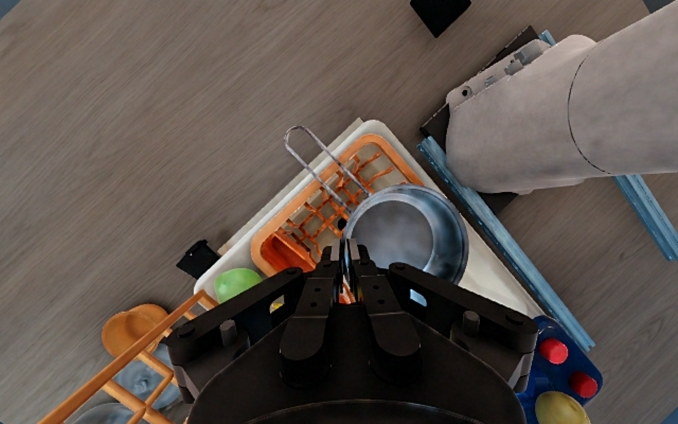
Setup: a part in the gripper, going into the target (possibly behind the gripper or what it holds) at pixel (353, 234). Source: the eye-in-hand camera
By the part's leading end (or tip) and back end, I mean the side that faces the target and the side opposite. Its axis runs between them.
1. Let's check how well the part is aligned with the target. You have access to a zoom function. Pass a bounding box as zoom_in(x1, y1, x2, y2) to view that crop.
zoom_in(180, 24, 580, 424)
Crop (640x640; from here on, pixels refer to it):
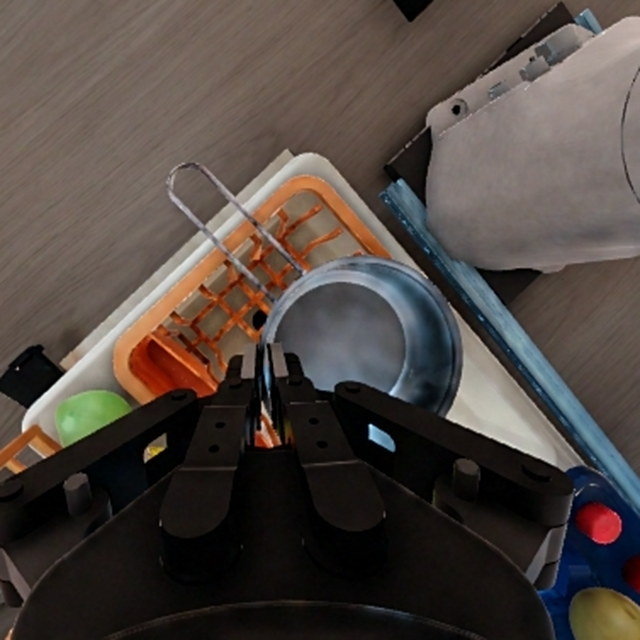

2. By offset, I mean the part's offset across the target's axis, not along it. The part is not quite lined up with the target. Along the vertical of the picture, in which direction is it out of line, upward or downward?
Downward

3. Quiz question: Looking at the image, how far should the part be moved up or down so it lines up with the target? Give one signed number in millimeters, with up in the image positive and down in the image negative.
+6.2 mm

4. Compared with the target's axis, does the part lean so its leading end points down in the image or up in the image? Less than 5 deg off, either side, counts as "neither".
neither
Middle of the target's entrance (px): [277, 337]
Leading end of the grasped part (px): [340, 350]
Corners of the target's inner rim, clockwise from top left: [117, 362], [308, 178], [427, 313], [249, 485]
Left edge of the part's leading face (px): [262, 352]
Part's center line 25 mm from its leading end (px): [359, 361]
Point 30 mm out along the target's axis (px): [288, 349]
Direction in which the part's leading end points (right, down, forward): [-0.10, -0.05, 0.99]

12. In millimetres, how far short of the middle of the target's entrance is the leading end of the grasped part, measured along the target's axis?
Can't tell exactly from nearly end-on: about 0 to 18 mm. A side view would help.
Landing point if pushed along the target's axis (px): [334, 346]
